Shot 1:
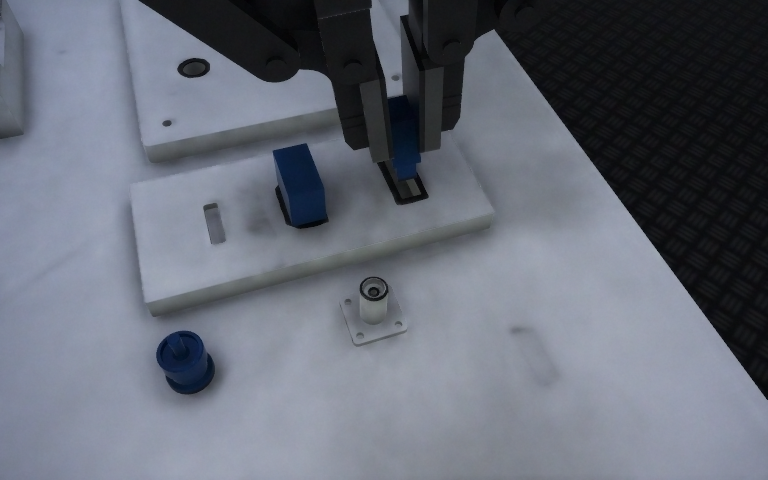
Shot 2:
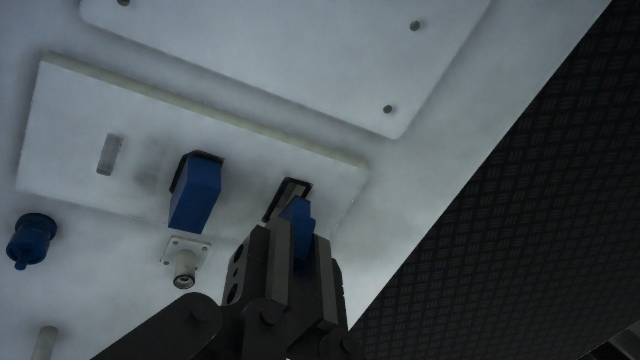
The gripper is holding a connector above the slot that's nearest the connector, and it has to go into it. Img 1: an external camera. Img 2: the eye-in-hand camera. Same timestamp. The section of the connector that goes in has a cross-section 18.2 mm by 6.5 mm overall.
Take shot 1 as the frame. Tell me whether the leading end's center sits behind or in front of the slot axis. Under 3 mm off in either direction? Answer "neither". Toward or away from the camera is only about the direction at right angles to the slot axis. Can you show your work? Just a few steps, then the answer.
Shot 1: leading end at [400, 158], slot at [402, 176]
Shot 2: leading end at [290, 213], slot at [287, 203]
Let g be the gap along the axis, d the offset away from shot 1's camera, and s the offset to the right in shot 1
s ≈ -1.1 mm
In shot 1 it looks 6.0 mm out along the axis: 0.67 g + 0.74 d = 6.0
In shot 2 it looks 3.9 mm out along the axis: 0.64 g - 0.4 d + 0.65 s = 3.9
Solving: g = 7.8 mm, d = 1.0 mm
=> neither

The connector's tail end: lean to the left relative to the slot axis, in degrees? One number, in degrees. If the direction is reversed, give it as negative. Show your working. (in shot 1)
Leading end at [400, 158]
20 mm back along its center line: [397, 121]
If it were straight, that would be at [404, 114]
The difference has a component of 5.5 px to the left
At about 3.18 px/mm, that's 5.5 / 3.18 = 1.7 mm
Its tail end leans asin(1.7 / 20) = 5° that way, so its leading end points to the right
=> 5

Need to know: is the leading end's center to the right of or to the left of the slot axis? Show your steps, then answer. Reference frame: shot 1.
Leading end at [400, 158], slot at [402, 176]
Gap along the axis ≈ 7.8 mm
Pushed straight in, it lands at [399, 174]
Its miss has a component of 3.2 px to the left
Scale that way ≈ 2.84 px/mm
Offset = 3.2 / 2.84 = 1.1 mm
=> left

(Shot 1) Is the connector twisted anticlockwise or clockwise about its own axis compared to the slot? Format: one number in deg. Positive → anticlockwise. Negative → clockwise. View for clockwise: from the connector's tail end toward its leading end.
-6

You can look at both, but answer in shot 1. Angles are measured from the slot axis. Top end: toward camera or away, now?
toward
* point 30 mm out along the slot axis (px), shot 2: [299, 258]
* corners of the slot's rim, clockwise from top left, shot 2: [289, 181], [307, 187], [285, 223], [268, 218]
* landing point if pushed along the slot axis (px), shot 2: [287, 200]

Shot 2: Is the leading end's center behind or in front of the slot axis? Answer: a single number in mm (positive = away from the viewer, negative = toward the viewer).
-1.5

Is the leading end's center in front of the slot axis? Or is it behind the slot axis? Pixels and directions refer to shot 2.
in front
